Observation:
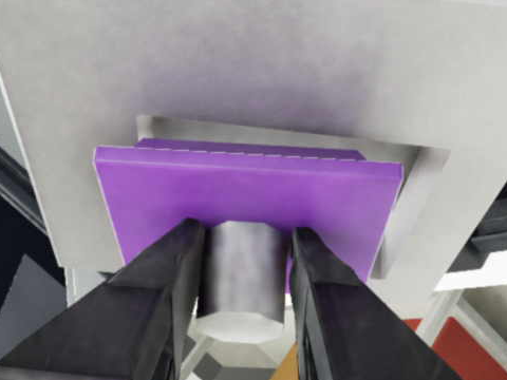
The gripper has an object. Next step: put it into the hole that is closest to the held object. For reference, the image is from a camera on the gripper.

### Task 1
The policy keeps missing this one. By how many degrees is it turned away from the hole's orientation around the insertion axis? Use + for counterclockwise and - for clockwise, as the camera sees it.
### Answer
3°

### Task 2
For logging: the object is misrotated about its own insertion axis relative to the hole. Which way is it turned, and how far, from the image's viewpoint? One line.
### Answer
counterclockwise 3 degrees

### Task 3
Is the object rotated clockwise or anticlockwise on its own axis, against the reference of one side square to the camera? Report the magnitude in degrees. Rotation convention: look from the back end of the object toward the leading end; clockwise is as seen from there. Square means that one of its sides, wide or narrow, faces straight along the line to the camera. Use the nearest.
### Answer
Anticlockwise, 1 degree

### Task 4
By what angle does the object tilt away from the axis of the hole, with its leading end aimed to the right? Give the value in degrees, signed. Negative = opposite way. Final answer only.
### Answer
-2

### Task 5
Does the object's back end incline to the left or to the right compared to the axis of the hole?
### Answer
Right

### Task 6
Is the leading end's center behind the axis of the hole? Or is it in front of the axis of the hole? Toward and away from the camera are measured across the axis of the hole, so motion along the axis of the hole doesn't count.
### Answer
In front

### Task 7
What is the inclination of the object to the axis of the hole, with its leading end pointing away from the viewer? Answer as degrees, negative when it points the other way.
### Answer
-1
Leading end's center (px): (249, 196)
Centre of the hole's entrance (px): (279, 209)
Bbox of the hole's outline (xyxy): [136, 113, 452, 280]
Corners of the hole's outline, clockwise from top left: (136, 113), (452, 149), (384, 280), (149, 254)
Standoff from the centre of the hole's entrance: 2.1 mm
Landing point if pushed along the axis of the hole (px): (250, 187)
